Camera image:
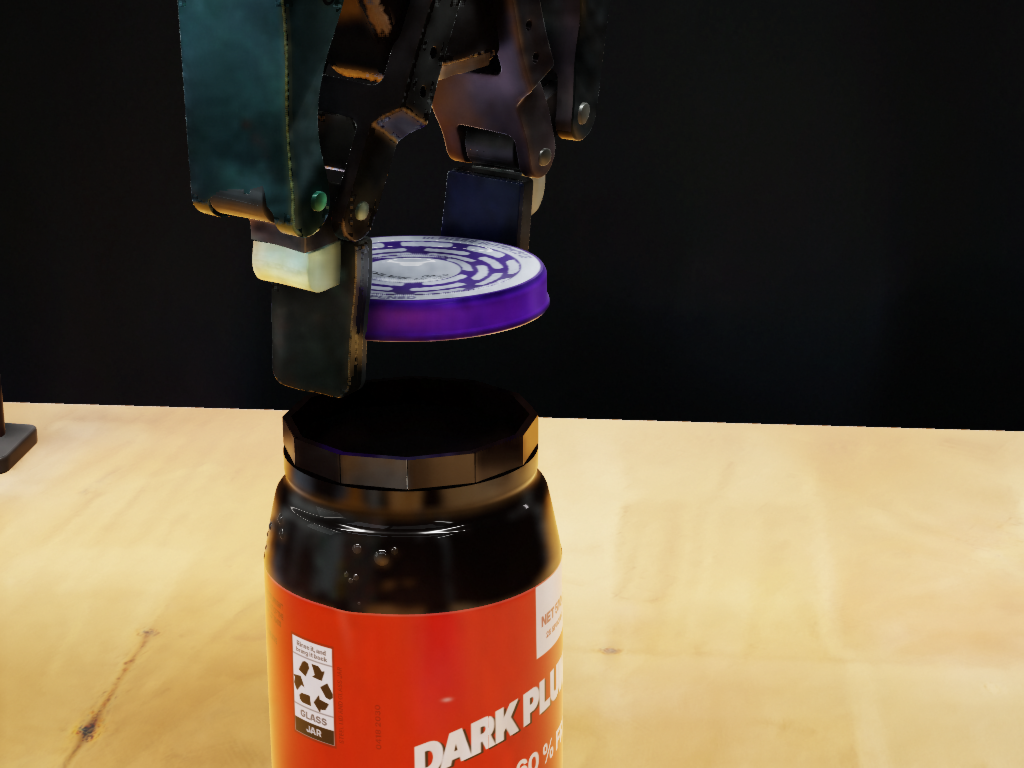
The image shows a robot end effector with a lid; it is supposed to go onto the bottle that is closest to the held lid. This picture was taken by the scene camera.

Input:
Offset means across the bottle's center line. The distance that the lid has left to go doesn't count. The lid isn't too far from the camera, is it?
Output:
Yes, it is.

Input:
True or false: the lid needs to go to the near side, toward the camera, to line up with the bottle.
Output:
True

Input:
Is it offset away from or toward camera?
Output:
Away
